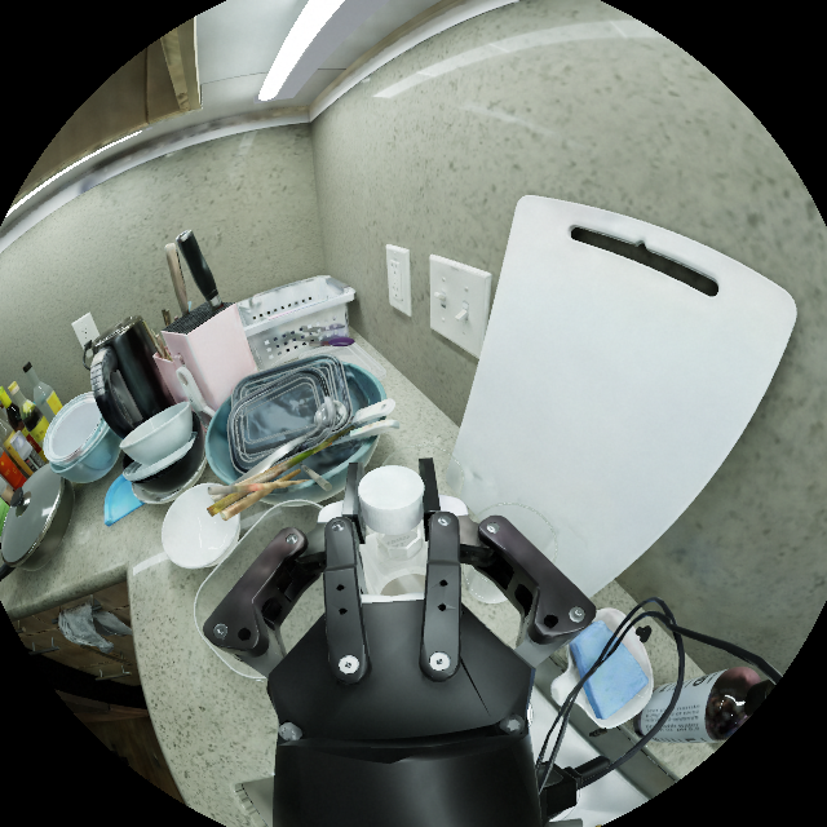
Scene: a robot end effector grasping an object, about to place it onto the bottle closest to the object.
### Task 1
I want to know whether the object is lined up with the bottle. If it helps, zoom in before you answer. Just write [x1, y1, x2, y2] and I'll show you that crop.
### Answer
[300, 460, 430, 590]
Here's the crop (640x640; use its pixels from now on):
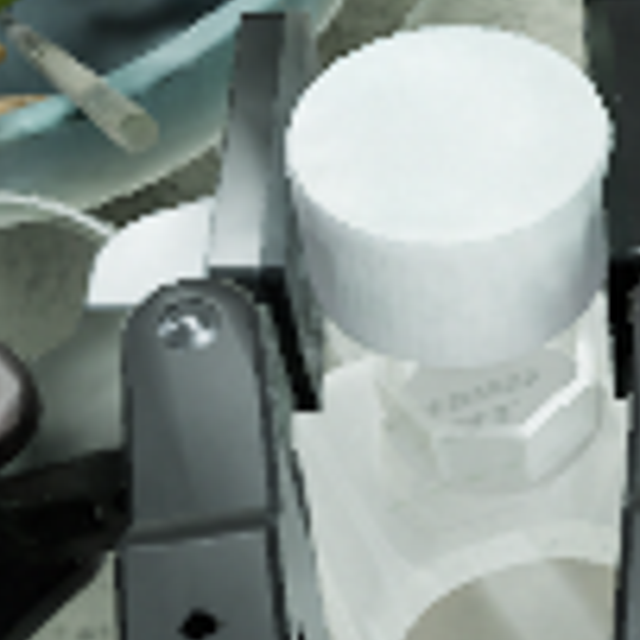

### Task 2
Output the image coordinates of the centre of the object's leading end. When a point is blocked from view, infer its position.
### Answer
(458, 249)

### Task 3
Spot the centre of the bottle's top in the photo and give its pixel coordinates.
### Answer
(484, 339)

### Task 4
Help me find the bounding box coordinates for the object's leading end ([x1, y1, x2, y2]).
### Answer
[306, 144, 612, 368]

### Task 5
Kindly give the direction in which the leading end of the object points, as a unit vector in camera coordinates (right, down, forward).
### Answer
[0.03, 0.87, 0.50]

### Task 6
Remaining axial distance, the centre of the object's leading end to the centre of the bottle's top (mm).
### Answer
17.2 mm

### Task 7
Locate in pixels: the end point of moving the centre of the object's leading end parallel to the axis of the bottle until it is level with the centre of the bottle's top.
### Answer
(471, 328)

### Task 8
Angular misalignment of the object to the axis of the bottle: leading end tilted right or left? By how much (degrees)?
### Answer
2° left

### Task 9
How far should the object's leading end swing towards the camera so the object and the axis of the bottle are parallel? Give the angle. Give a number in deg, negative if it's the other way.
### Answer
-12

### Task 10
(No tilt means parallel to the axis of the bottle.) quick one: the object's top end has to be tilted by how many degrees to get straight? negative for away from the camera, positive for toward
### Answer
+12°

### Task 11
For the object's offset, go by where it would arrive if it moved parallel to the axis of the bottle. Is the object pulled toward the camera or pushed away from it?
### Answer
pushed

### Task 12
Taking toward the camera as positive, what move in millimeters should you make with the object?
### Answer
1.7 mm

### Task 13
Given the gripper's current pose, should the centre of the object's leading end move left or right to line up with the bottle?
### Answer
Right

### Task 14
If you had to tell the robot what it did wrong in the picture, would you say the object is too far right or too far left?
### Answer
I'd say it's too far left.
